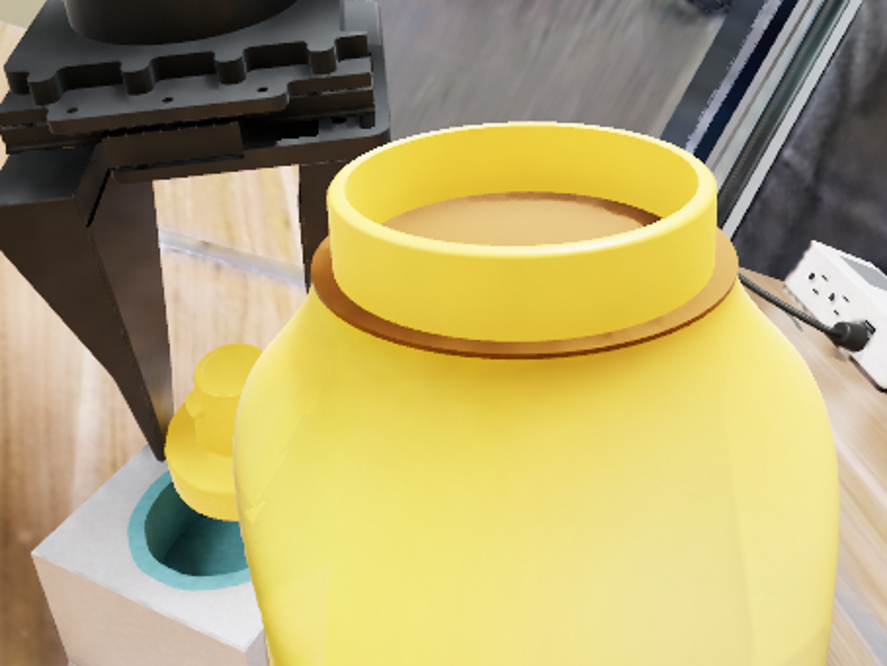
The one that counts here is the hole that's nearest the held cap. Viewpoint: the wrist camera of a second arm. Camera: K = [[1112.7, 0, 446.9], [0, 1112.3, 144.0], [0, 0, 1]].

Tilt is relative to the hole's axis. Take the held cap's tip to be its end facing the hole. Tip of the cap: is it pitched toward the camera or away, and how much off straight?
Away, 7°
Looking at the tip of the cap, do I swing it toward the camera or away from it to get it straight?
Toward
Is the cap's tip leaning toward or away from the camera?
It's leaning away from the camera.
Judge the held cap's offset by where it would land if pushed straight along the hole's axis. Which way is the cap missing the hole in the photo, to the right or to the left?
It's missing it to the right.
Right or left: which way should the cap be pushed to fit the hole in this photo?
It should be pushed to the left.
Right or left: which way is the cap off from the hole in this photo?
It's off to the right.
